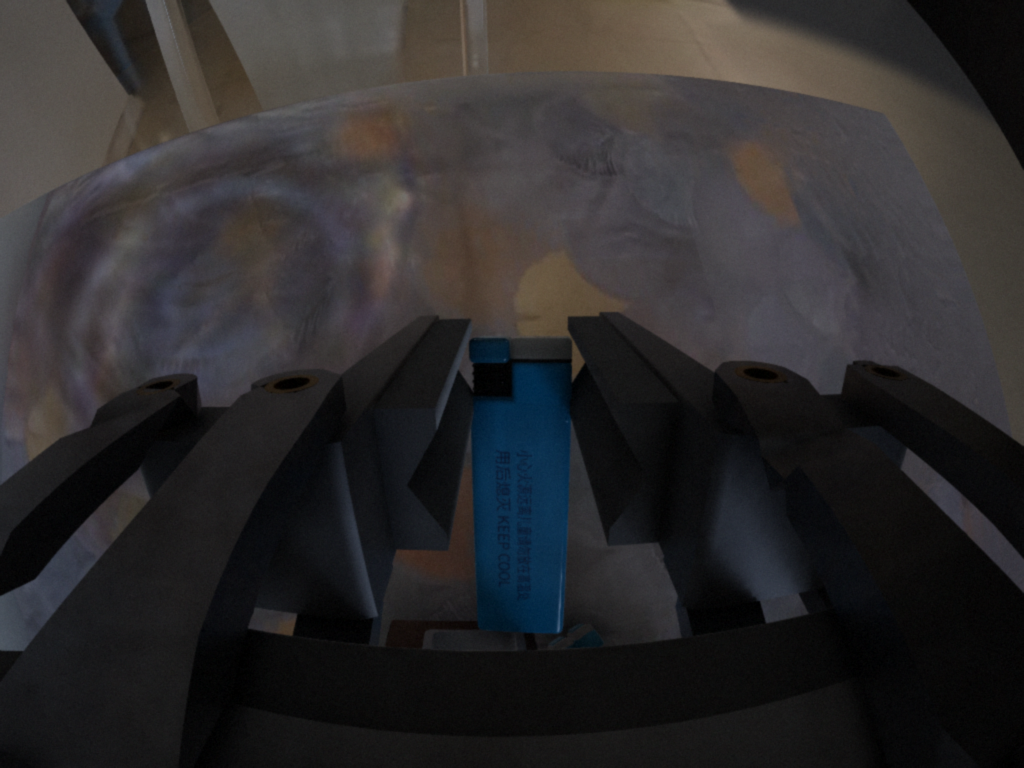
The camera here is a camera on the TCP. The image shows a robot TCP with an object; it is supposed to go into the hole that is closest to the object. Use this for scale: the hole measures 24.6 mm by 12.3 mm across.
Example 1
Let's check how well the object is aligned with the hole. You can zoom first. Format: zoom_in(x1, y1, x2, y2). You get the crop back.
zoom_in(300, 300, 750, 750)
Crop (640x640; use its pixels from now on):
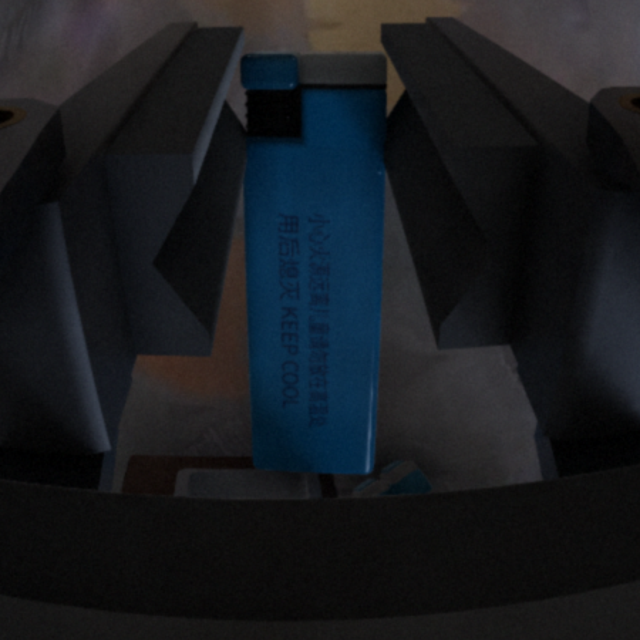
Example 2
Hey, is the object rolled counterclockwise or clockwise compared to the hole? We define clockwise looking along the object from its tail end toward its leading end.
clockwise
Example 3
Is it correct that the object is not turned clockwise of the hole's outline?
No
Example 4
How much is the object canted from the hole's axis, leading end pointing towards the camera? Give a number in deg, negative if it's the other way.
-3
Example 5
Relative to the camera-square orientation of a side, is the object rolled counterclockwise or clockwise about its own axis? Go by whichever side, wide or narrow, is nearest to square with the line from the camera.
clockwise
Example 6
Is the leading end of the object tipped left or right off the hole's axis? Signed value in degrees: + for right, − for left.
+1
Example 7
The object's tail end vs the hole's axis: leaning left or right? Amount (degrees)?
1° left
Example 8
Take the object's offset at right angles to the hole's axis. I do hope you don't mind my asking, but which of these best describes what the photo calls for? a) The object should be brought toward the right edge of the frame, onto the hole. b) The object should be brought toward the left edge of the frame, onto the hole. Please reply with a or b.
b
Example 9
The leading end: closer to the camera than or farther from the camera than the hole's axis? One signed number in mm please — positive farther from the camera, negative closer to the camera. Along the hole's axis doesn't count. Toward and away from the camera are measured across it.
-1.1
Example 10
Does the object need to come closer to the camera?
No.
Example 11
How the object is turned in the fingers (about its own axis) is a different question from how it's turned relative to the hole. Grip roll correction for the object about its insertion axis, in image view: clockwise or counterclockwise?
counterclockwise
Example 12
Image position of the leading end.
(314, 459)
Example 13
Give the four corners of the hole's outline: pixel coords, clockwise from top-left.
(189, 471), (305, 470), (310, 505), (185, 506)
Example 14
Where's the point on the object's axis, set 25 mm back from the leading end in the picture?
(314, 351)
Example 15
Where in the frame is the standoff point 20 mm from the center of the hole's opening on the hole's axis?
(245, 407)
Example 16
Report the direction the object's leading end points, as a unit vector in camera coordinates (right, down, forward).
[0.00, 0.99, 0.15]
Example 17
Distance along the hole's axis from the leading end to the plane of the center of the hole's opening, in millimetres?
8.4 mm
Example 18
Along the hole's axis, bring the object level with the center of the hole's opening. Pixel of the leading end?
(313, 492)
